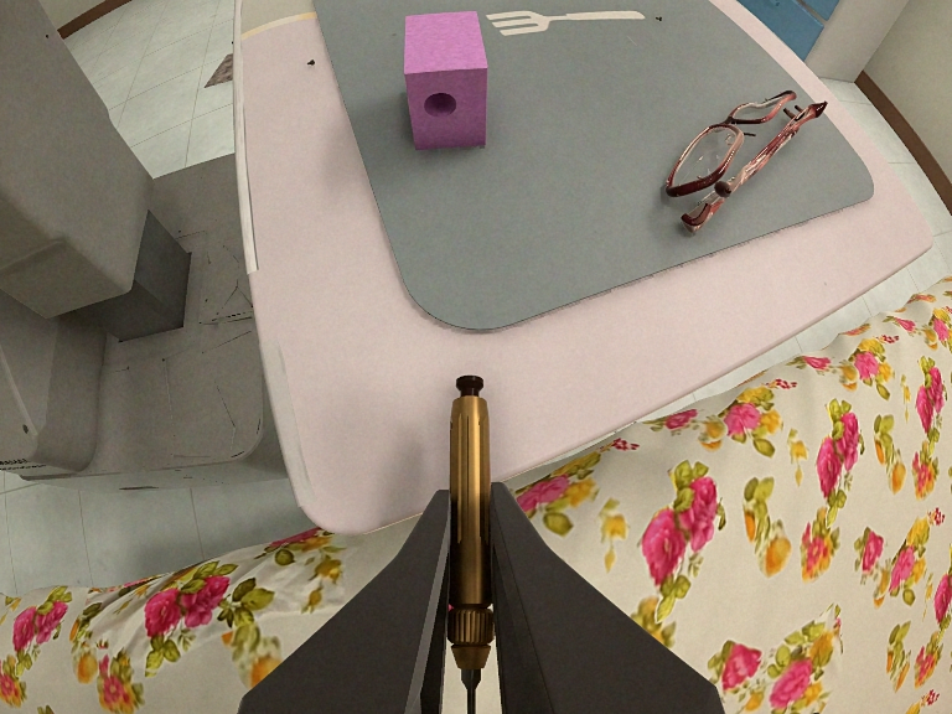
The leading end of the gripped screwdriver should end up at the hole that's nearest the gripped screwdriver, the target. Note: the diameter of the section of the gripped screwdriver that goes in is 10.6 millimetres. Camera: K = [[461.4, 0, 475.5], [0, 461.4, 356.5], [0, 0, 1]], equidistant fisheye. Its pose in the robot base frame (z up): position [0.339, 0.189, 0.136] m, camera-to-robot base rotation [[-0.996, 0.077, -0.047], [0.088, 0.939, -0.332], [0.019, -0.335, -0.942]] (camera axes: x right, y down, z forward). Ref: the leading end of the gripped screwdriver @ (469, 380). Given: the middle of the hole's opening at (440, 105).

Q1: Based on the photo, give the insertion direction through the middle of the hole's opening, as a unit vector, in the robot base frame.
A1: [0.00, -1.00, 0.00]
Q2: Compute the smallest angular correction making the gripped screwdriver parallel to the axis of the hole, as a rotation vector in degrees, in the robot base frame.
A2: [-10, 0, 5]
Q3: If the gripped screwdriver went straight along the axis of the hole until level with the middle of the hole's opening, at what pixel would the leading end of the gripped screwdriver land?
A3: (447, 114)
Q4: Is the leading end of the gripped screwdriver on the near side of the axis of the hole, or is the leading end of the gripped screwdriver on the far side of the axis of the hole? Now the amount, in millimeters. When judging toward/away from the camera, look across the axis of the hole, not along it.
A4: Far side, 5.4 mm
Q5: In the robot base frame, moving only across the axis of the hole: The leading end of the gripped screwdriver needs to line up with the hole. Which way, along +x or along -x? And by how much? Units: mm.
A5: +x, 2.6 mm
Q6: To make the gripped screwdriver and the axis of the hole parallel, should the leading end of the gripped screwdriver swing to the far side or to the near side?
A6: Near side
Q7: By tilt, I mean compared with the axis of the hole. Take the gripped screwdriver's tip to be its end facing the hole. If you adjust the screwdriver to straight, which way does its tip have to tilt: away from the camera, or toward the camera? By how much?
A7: Toward the camera, 10 degrees
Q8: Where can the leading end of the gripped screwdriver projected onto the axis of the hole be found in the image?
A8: (460, 375)
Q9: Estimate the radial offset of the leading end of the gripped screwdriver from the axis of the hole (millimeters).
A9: 5.9 mm
